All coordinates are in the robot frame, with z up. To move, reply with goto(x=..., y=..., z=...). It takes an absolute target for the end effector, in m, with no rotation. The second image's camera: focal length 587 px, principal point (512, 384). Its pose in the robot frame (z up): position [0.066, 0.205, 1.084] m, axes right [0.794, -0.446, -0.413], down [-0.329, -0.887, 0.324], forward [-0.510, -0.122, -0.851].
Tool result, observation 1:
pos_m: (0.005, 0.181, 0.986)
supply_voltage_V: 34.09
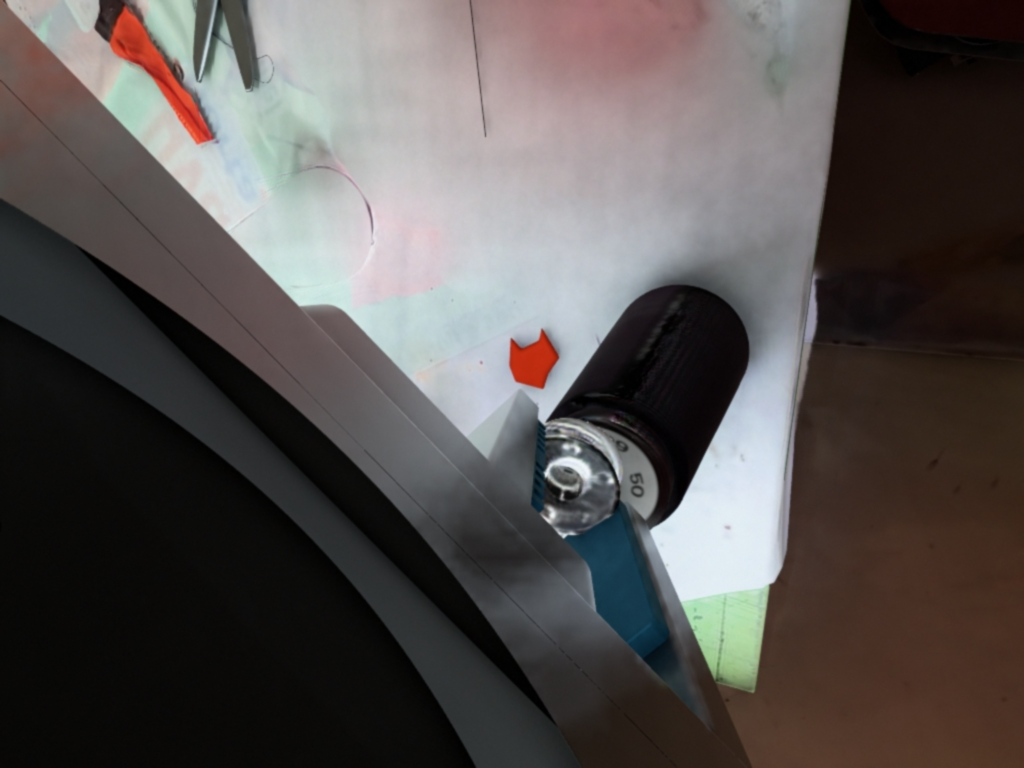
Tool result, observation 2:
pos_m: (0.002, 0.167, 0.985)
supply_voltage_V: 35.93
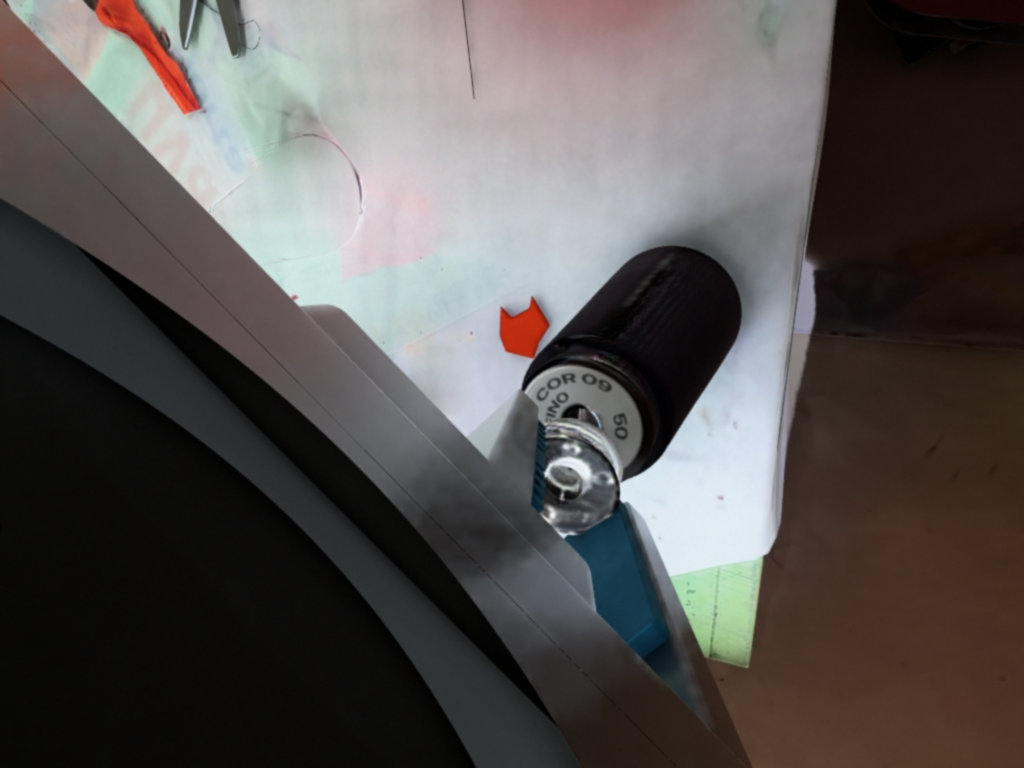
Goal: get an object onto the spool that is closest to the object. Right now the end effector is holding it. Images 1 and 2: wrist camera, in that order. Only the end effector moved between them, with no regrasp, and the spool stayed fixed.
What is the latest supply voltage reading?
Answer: 35.93 V
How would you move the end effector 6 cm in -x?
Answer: goto(x=-0.058, y=0.167, z=0.985)
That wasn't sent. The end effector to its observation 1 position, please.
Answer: goto(x=0.005, y=0.181, z=0.986)
